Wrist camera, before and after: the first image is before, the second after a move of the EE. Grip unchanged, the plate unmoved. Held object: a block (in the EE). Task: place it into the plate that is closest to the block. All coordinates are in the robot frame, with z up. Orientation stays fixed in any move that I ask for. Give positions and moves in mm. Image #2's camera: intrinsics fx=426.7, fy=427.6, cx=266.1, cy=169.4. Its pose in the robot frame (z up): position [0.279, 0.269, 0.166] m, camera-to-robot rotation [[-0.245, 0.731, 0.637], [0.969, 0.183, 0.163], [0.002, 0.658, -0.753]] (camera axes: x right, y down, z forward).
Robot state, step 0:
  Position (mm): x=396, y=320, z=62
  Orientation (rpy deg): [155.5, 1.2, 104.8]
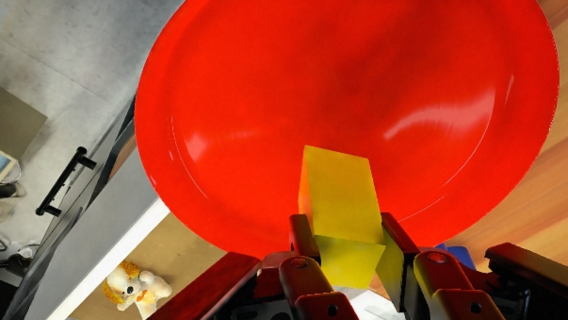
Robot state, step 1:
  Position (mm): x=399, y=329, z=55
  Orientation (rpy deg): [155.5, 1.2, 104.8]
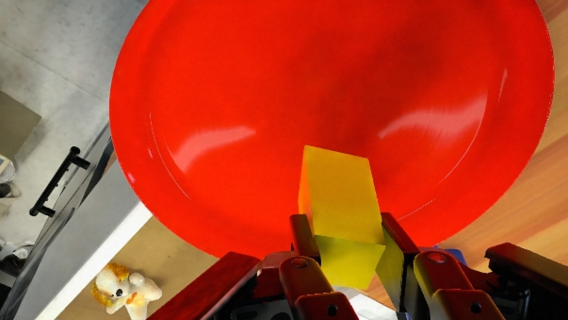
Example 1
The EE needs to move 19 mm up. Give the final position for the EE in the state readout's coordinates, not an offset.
x=399, y=329, z=74
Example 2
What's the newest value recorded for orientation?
[155.5, 1.2, 104.8]
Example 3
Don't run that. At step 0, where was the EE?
x=396, y=320, z=62
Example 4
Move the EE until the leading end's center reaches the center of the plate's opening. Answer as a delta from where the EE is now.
x=-9, y=-5, z=-8
